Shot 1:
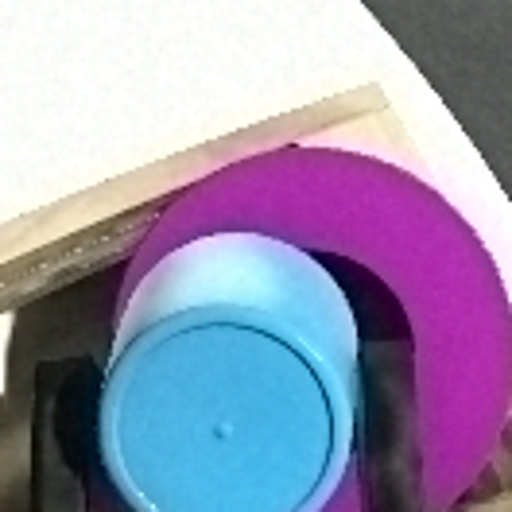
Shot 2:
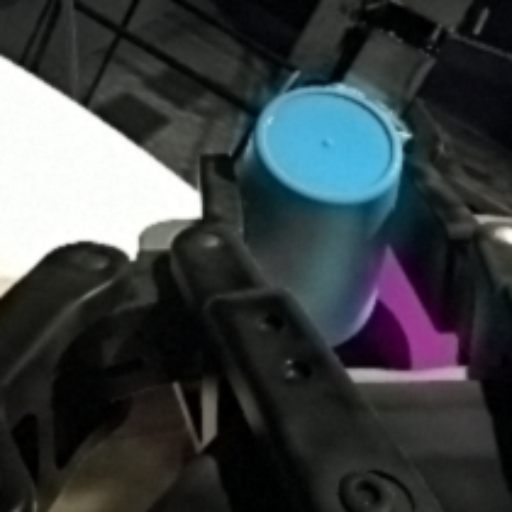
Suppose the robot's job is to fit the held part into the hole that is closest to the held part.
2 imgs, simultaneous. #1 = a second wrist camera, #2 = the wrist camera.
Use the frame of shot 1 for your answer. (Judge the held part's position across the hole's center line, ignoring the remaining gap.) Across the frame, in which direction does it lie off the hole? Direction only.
left
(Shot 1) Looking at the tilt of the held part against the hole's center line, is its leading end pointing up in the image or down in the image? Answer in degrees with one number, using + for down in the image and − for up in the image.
-3
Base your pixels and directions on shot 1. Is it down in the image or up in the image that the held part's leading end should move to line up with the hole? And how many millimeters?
down, 5 mm
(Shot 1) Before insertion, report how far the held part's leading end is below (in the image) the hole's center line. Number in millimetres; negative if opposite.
-5
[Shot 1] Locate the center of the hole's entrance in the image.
[308, 356]
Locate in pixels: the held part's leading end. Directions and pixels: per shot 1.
[237, 353]
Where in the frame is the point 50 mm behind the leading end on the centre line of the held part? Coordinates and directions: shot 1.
[223, 425]
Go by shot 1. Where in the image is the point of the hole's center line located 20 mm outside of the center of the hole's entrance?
[294, 370]
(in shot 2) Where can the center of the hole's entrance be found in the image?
[329, 352]
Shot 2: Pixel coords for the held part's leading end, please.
[294, 272]
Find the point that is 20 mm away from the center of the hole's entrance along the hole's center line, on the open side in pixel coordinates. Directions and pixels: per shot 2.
[328, 315]
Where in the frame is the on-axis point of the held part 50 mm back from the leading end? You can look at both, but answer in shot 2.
[325, 150]
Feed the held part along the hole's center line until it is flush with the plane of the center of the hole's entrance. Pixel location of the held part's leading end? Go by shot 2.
[299, 337]
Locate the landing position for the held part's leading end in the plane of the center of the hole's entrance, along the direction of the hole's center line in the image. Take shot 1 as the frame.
[269, 333]
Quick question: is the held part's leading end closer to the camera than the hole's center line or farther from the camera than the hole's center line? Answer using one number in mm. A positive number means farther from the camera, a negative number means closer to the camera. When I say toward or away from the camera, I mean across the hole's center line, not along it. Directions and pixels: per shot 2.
+4
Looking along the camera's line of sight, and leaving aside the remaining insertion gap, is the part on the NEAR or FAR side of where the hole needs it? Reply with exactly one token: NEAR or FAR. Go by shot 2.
FAR
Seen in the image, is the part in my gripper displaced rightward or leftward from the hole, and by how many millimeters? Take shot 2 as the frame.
Leftward, 8 mm
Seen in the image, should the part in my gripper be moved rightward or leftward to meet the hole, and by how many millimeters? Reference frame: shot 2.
Rightward, 8 mm
